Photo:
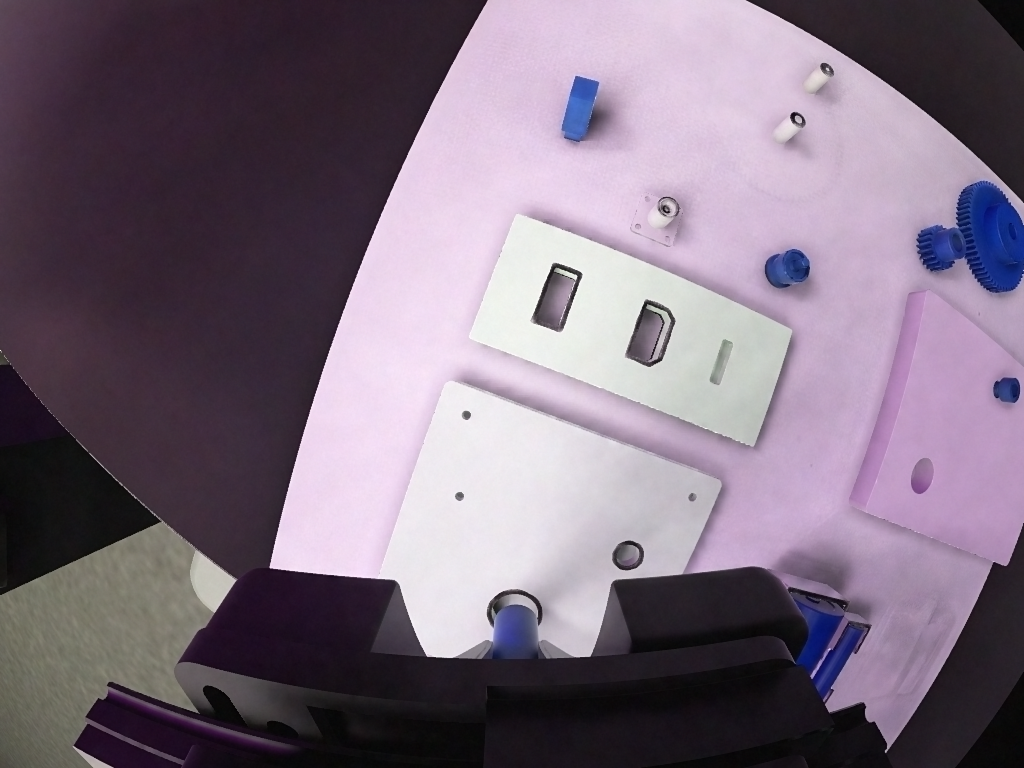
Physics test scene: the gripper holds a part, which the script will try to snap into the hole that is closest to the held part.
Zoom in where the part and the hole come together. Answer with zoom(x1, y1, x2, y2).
zoom(430, 570, 570, 710)
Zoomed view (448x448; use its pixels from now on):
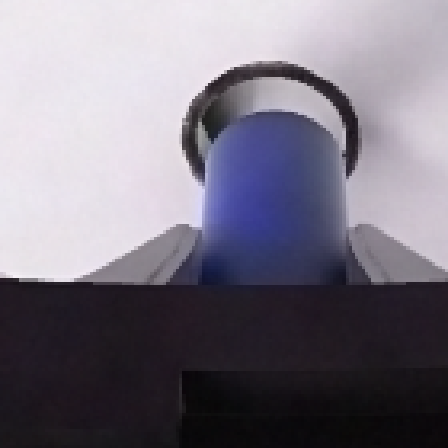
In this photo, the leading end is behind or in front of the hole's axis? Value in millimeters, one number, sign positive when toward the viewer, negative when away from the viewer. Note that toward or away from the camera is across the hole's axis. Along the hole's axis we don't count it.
+2.1
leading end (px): [275, 167]
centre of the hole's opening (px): [271, 141]
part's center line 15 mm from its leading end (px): [274, 232]
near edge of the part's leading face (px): [276, 108]
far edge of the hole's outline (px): [269, 202]
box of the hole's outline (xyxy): [197, 77, 345, 201]
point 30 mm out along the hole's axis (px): [267, 274]
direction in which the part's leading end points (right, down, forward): [0.01, -0.02, 1.00]
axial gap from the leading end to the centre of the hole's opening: 10.1 mm
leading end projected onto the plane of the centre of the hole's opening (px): [276, 127]
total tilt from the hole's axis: 1°
